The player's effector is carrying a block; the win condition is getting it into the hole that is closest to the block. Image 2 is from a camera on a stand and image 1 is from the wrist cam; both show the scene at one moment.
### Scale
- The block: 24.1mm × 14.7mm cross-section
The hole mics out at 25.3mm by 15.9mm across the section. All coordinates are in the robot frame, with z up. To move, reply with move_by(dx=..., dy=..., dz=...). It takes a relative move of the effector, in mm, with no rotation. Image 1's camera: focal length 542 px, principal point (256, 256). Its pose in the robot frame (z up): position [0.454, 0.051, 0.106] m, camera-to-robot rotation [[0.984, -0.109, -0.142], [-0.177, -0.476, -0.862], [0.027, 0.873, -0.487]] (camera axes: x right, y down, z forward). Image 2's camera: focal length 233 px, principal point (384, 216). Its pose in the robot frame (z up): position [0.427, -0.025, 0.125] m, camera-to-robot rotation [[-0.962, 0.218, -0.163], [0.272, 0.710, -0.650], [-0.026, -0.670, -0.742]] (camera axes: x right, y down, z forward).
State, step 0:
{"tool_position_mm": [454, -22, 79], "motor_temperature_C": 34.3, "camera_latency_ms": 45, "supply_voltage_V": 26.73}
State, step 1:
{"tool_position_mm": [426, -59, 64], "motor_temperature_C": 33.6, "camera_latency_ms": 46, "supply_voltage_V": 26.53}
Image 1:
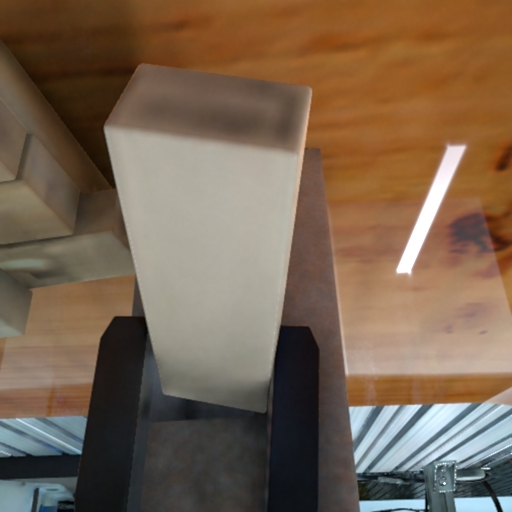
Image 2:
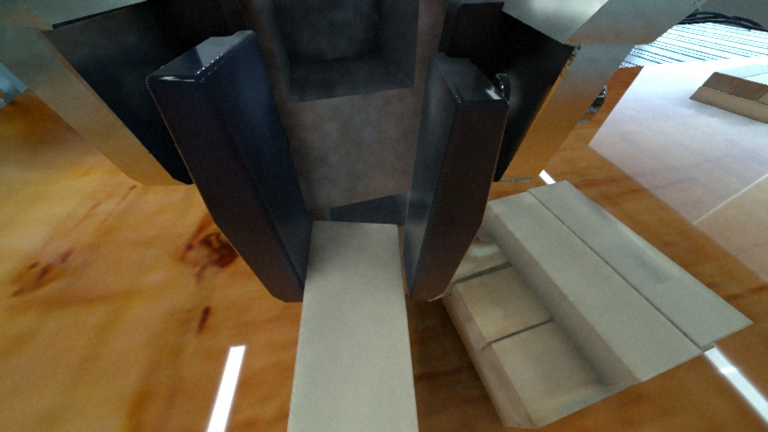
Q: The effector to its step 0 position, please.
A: move_by(dx=28, dy=37, dz=15)
